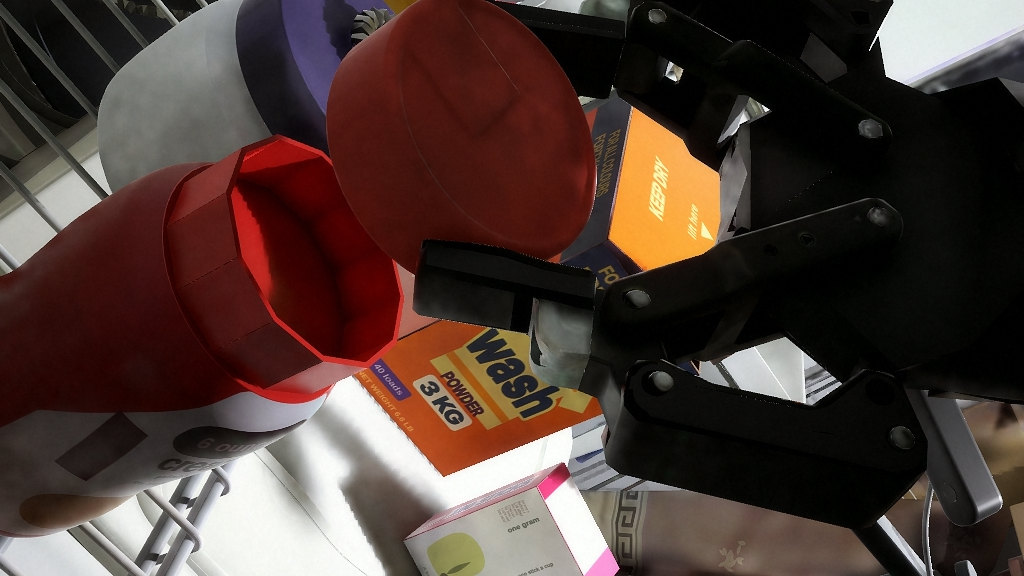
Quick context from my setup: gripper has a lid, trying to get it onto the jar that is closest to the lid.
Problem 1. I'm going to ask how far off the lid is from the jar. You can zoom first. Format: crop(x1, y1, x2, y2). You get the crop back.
crop(100, 0, 610, 510)
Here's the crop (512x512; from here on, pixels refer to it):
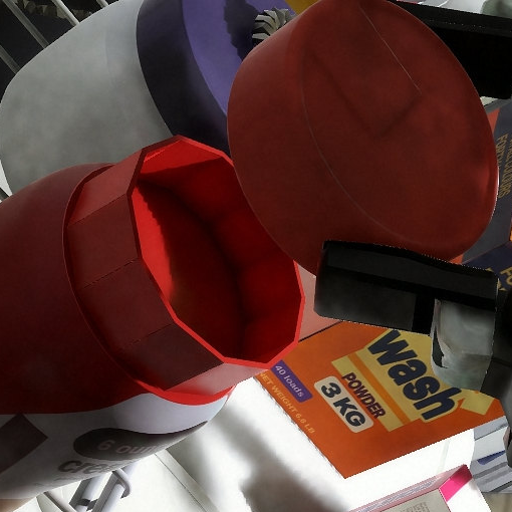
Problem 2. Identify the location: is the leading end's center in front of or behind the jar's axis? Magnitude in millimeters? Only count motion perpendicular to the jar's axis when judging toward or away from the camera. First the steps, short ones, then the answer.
Leading end at (339, 162), jar at (224, 249)
Gap along the axis ≈ 27.0 mm
Pushed straight on, it lands at (251, 210)
Its miss has a component of 42.2 px away from the viewer
Scale that way ≈ 2.29 px/mm
Offset = 42.2 / 2.29 = 18.4 mm
=> Behind, 18.4 mm
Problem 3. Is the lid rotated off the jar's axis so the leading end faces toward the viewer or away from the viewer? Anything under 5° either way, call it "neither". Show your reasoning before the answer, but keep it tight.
If it were straight, the lid would be seen about 64° from end-on
It's seen about 48° from end-on
Its tail end leans 64 - 48 = 16° toward the viewer, so its leading end points away from the viewer
=> Away
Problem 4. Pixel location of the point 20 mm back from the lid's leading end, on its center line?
(397, 126)
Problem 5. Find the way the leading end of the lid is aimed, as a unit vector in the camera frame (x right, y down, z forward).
[-0.68, 0.31, 0.67]
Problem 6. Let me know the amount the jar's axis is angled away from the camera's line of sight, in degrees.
57°
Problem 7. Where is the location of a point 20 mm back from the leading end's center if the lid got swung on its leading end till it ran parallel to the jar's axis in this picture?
(410, 123)
